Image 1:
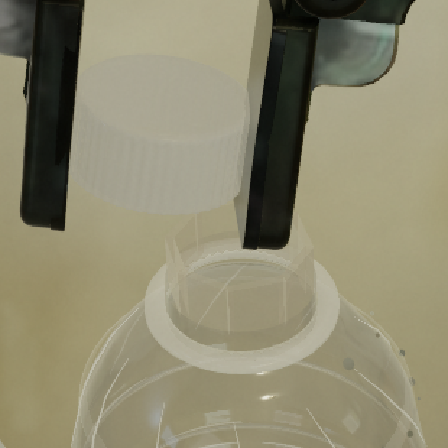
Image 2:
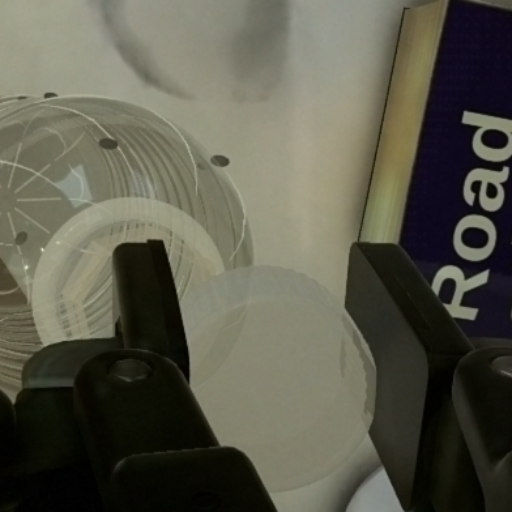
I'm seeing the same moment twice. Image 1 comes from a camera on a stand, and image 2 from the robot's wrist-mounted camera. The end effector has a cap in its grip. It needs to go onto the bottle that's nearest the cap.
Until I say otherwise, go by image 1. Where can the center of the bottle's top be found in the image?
(238, 242)
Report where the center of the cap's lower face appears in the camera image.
(154, 166)
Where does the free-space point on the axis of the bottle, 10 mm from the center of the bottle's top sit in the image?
(237, 193)
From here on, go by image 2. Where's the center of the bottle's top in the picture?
(150, 311)
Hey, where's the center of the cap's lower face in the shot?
(256, 362)
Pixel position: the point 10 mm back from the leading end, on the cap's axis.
(268, 388)
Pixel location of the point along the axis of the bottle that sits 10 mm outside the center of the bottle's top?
(167, 324)
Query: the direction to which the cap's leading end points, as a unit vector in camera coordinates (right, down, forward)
[-0.02, -0.26, 0.96]
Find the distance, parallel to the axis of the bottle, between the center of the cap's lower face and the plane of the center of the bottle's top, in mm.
11 mm
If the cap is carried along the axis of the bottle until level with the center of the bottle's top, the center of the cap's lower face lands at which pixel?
(232, 345)
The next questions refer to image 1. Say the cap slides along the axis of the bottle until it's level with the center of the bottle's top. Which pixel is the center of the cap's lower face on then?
(158, 221)
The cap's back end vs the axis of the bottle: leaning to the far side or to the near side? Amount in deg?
7° to the far side
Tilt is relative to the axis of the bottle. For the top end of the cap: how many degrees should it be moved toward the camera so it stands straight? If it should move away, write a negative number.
+7°
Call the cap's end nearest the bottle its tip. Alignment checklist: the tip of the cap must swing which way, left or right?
right
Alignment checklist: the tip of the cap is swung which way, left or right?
left
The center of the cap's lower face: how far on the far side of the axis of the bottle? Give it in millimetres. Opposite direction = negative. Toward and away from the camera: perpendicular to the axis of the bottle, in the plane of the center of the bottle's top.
6
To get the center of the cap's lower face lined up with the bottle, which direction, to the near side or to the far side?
Near side
